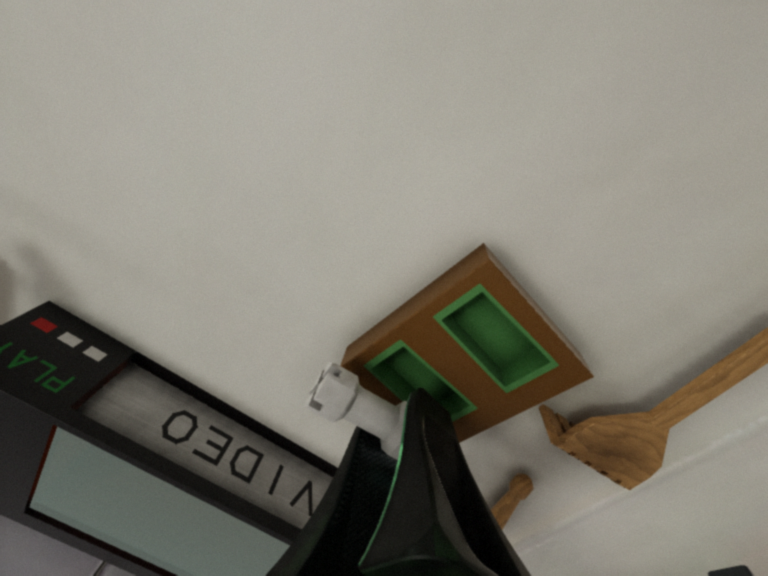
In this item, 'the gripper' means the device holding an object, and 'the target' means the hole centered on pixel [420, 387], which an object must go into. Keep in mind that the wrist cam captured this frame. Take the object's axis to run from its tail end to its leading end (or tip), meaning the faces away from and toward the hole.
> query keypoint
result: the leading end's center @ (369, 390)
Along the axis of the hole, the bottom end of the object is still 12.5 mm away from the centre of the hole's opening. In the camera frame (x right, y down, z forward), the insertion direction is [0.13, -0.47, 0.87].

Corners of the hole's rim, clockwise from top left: (369, 369), (405, 345), (470, 405), (433, 425)
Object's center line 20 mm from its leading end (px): (361, 427)
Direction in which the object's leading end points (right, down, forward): [0.12, -0.48, 0.87]
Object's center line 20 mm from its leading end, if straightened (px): (361, 427)
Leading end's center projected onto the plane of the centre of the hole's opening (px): (374, 370)
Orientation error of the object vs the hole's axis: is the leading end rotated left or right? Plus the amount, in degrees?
Left, 1 degree
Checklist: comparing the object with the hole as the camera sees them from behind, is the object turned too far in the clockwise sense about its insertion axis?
No
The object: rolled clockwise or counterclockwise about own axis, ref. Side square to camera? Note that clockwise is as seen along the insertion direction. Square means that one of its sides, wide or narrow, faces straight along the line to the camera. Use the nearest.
Clockwise
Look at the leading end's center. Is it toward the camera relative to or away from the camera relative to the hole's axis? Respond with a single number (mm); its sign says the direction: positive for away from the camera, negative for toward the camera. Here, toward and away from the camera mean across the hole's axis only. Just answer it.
-6.1
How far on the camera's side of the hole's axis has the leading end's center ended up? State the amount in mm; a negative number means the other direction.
+6.1
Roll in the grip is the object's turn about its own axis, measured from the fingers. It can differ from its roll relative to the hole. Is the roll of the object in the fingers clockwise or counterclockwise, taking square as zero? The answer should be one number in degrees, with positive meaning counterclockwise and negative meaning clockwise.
+15
